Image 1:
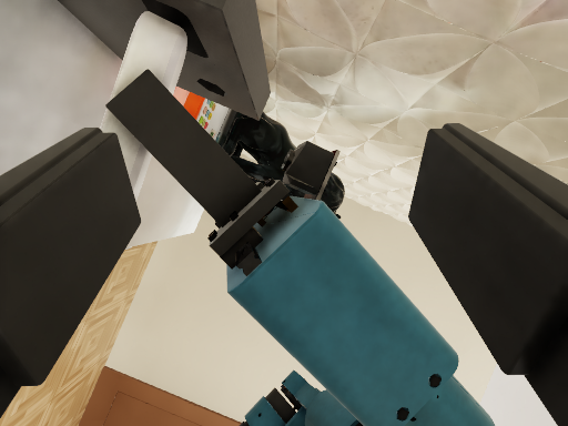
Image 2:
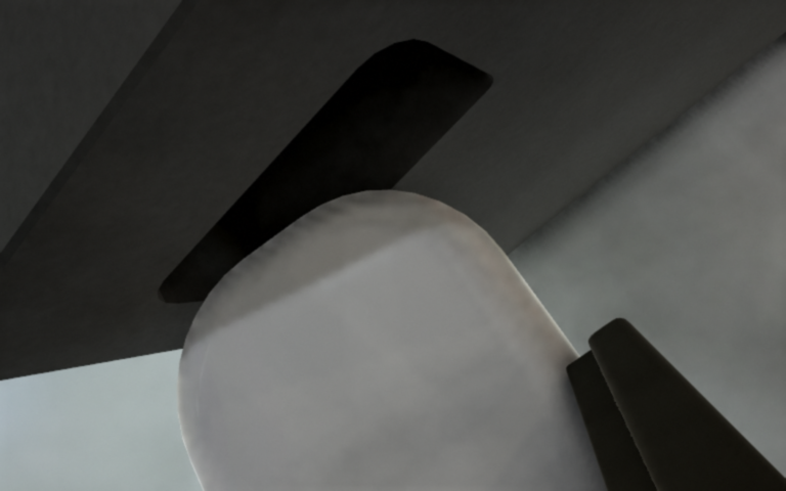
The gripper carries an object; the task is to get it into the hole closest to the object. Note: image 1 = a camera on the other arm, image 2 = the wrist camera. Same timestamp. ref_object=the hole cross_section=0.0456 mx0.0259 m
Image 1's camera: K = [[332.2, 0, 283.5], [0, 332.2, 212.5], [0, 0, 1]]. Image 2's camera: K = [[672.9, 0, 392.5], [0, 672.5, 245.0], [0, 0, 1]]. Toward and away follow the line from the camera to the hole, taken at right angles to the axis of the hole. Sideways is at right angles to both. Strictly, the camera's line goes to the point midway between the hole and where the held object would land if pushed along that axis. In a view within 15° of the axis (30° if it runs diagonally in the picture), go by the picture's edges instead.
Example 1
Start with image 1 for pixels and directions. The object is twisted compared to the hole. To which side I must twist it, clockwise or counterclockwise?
Counterclockwise
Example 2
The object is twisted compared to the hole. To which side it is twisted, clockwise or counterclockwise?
Clockwise
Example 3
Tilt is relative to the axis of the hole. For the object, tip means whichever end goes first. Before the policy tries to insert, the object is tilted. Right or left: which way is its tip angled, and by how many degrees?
Left, 4 degrees
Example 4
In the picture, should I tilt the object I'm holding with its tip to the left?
No
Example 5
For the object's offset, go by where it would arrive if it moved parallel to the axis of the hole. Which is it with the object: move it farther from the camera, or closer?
Move it farther from the camera, 6.9 mm.
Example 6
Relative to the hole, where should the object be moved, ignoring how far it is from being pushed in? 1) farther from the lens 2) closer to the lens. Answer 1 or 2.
1
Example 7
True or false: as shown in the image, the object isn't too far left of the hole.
False
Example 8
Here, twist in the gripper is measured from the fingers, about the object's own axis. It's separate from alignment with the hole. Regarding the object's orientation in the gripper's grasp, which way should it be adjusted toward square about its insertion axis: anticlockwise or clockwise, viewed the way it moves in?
Anticlockwise
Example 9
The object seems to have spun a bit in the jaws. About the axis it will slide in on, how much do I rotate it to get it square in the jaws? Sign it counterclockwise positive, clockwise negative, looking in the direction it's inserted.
8°
